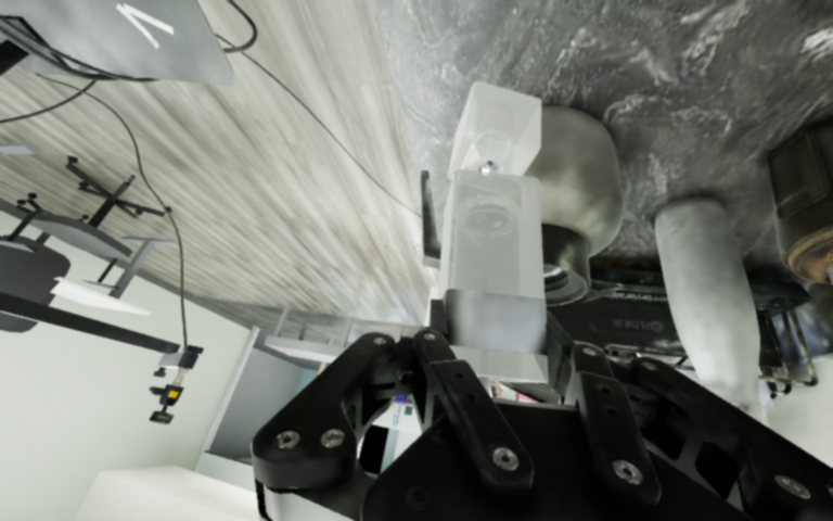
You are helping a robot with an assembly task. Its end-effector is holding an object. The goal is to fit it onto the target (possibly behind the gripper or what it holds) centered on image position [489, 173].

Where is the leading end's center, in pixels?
(486, 195)
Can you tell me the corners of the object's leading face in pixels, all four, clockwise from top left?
(455, 167), (541, 177), (512, 218), (443, 210)
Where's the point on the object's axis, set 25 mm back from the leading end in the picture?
(486, 232)
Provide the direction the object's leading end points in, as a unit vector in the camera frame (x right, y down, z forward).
[0.09, -0.93, 0.36]
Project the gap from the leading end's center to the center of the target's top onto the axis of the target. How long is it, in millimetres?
18.2 mm
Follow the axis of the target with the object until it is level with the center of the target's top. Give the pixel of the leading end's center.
(489, 173)
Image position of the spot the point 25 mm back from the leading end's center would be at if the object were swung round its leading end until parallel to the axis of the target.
(483, 229)
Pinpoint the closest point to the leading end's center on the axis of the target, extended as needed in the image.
(486, 196)
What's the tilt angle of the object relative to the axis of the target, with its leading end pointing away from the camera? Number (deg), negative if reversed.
-7
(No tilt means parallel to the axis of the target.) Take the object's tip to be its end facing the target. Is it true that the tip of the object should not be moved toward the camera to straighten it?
Yes
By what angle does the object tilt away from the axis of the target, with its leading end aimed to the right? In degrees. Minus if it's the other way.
-4
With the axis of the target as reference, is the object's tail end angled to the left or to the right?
right
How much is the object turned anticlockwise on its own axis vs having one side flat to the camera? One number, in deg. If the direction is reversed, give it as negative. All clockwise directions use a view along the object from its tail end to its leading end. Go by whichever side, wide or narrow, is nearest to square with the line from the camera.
-14
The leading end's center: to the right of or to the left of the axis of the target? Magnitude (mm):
0.1 mm right
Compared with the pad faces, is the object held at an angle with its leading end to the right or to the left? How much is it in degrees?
0°
